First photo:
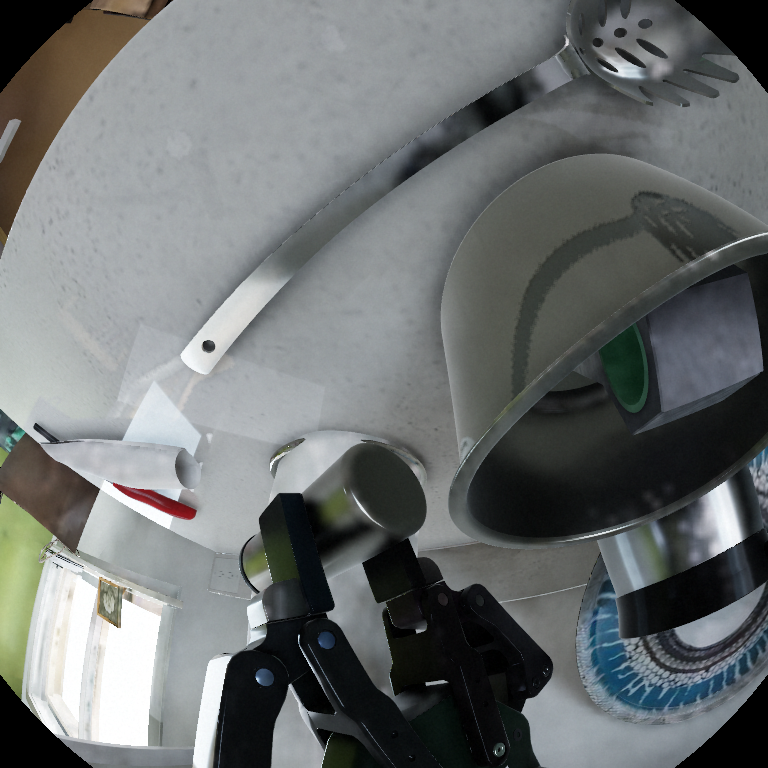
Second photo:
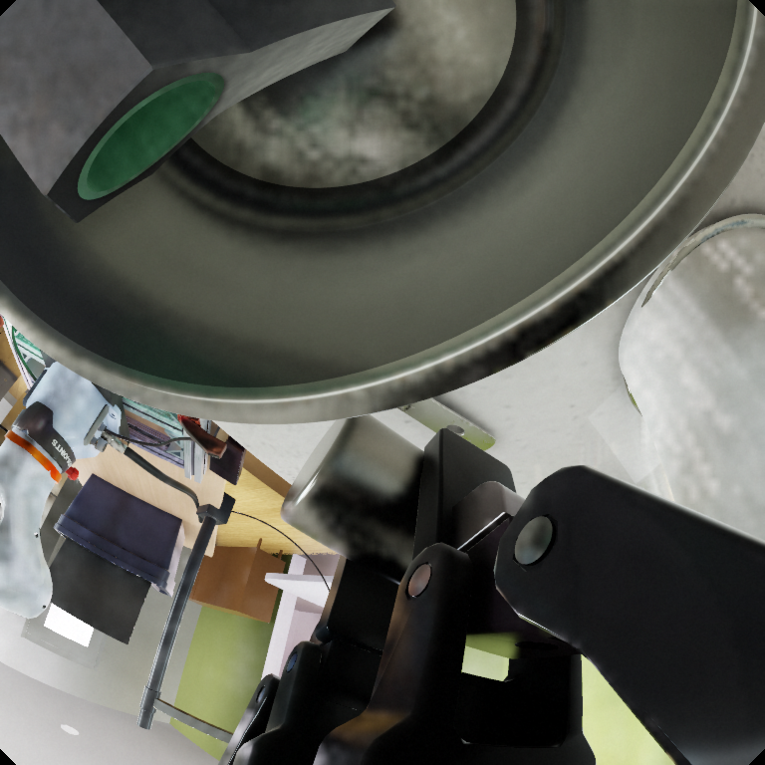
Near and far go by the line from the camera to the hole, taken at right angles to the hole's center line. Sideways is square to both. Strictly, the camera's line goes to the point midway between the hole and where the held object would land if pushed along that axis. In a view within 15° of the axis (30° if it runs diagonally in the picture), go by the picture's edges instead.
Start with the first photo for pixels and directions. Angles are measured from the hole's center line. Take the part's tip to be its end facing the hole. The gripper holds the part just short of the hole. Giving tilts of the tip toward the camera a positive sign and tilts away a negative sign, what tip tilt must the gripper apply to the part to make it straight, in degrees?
-16°

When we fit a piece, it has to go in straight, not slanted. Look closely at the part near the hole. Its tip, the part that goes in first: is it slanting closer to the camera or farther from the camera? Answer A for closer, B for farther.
A

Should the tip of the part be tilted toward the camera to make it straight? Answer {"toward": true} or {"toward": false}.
{"toward": false}

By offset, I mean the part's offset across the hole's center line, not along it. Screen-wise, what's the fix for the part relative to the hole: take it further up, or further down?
Take it further up on the screen.

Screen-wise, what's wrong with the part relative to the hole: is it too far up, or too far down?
It's too far down on the screen.

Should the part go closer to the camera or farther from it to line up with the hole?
Farther

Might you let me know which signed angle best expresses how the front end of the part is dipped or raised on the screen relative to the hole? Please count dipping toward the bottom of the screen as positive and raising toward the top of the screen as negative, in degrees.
-24°

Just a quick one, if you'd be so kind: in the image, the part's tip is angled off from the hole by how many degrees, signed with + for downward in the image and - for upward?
-24°
